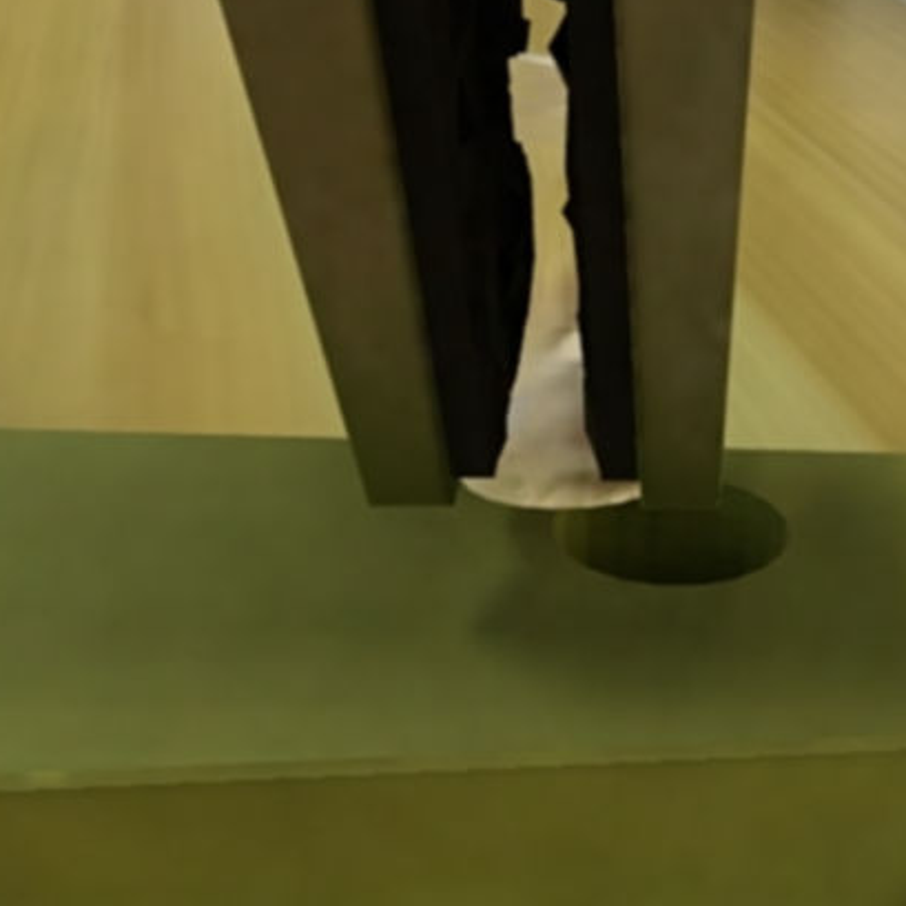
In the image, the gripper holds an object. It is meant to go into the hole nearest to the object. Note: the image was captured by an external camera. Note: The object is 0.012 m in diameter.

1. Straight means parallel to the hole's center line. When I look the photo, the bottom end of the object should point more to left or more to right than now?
left

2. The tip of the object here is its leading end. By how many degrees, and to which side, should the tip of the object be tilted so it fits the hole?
3° to the left

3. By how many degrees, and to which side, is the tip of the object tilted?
3° to the right

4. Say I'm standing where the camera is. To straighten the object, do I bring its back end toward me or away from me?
Toward

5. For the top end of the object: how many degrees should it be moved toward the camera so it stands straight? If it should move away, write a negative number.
+6°

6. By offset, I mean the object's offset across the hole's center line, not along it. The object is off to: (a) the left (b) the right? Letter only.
a

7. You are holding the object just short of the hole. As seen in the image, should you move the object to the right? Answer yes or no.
Yes

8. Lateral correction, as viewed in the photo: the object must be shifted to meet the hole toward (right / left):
Right
